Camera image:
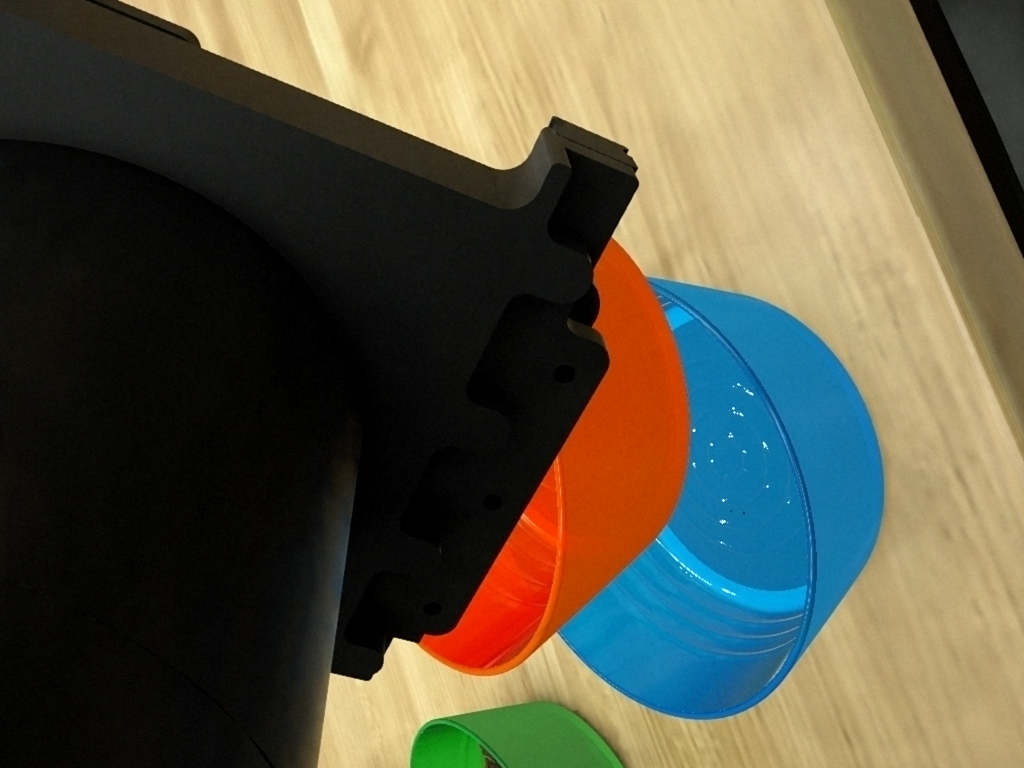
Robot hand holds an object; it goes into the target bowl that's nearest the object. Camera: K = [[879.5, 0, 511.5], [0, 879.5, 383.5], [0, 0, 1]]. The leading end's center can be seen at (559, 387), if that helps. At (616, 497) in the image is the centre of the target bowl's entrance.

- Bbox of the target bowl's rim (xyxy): [488, 280, 804, 714]
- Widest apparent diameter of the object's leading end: 363 px
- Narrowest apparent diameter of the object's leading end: 220 px
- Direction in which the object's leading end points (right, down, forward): [0.80, -0.22, 0.56]
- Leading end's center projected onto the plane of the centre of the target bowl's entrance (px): (572, 383)
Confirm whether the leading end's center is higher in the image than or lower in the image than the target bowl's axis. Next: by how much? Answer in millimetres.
Higher, 32.4 mm
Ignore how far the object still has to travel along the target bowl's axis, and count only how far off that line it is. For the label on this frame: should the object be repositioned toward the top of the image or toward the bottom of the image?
Bottom
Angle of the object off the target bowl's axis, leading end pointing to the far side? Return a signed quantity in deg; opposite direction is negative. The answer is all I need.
-1
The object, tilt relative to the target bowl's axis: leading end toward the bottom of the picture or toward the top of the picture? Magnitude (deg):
Up, 1°
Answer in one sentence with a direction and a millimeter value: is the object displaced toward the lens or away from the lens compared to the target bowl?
It is displaced 2.7 mm away from the lens.
